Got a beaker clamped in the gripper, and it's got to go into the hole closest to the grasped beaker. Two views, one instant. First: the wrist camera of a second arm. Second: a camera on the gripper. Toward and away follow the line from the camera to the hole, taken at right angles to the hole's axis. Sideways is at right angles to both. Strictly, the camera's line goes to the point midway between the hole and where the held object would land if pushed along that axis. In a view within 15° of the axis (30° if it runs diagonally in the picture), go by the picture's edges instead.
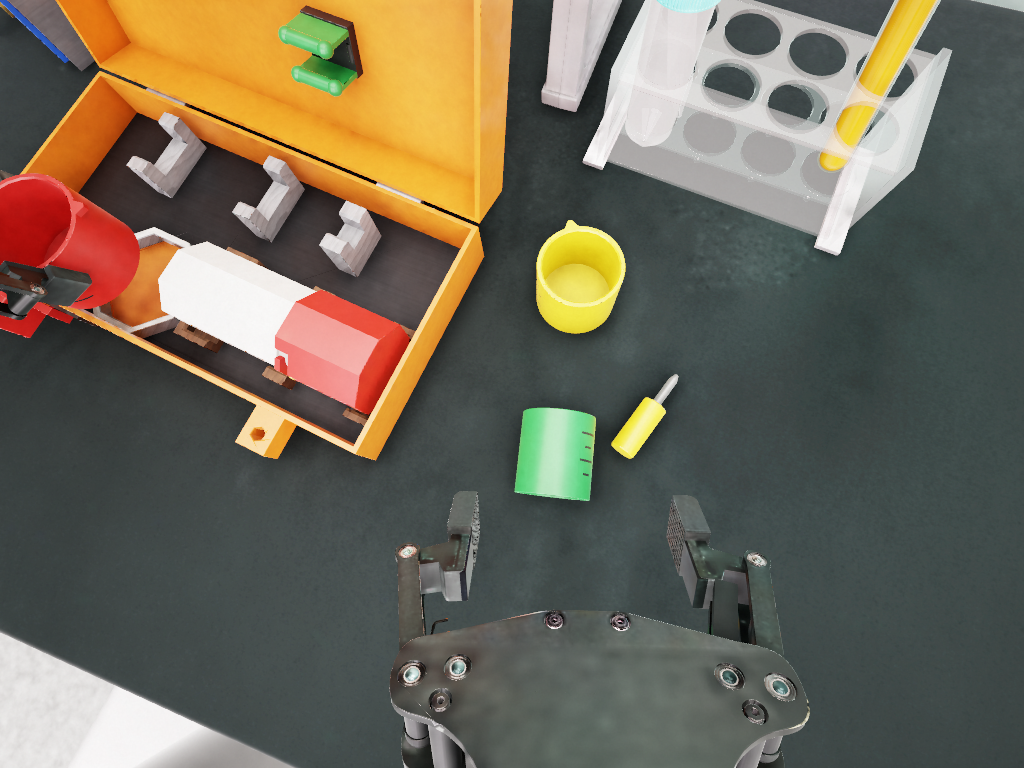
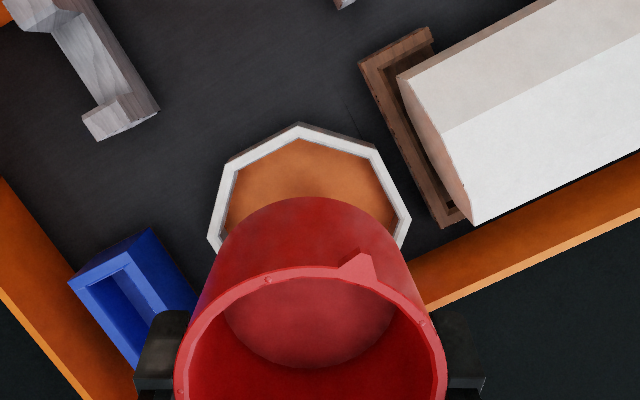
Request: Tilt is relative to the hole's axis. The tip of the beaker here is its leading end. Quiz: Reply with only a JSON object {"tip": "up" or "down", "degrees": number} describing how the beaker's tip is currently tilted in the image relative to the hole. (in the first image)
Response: {"tip": "up", "degrees": 2}
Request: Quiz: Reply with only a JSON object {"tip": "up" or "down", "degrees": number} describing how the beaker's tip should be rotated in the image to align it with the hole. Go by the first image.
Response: {"tip": "down", "degrees": 2}
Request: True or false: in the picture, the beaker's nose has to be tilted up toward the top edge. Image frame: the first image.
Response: False
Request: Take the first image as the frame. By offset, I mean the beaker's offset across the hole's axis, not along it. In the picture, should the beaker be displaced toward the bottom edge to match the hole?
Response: No
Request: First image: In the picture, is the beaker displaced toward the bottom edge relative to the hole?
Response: Yes
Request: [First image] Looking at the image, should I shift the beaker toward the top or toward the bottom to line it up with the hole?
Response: Shift it toward the top of the image.
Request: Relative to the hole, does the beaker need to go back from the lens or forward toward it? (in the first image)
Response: Forward toward the lens, 1.8 mm.
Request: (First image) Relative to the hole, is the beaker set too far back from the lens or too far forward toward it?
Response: Too far back from the lens, 1.8 mm.
